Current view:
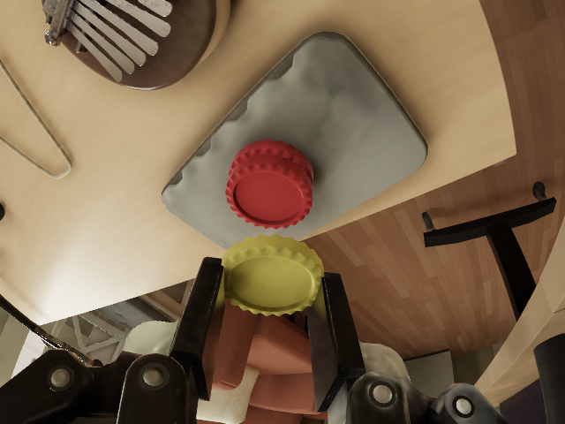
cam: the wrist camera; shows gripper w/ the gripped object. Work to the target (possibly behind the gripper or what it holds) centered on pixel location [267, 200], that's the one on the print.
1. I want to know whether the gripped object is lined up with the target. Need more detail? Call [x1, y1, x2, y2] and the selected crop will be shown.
[200, 90, 440, 330]
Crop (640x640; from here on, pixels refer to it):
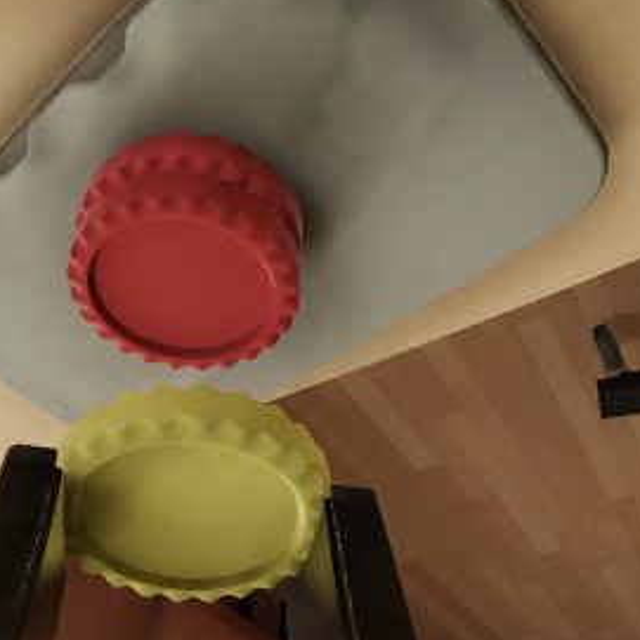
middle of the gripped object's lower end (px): (190, 485)
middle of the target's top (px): (180, 294)
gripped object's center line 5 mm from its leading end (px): (188, 518)
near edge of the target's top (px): (195, 200)
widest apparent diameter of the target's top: 235 px
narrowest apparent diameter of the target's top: 170 px
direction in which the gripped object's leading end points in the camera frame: [0.02, -0.60, 0.80]
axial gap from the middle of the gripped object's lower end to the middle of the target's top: 27 mm
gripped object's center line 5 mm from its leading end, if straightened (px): (184, 522)
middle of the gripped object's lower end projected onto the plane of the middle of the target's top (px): (215, 318)
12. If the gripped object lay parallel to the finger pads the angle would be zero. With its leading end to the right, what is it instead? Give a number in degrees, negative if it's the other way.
0
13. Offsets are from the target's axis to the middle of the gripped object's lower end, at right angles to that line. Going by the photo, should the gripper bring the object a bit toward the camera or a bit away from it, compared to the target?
A bit toward the camera, 3 mm.
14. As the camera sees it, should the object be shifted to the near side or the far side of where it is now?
the near side
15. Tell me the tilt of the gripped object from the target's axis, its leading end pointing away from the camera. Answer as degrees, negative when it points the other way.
9
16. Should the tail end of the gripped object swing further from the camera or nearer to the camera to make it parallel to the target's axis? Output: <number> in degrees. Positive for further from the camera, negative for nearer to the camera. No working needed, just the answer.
9
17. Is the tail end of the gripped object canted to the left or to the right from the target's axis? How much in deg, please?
3 degrees right
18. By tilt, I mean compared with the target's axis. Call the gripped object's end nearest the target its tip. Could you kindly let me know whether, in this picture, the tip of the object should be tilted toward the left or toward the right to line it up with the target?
The tip should be tilted toward the right.
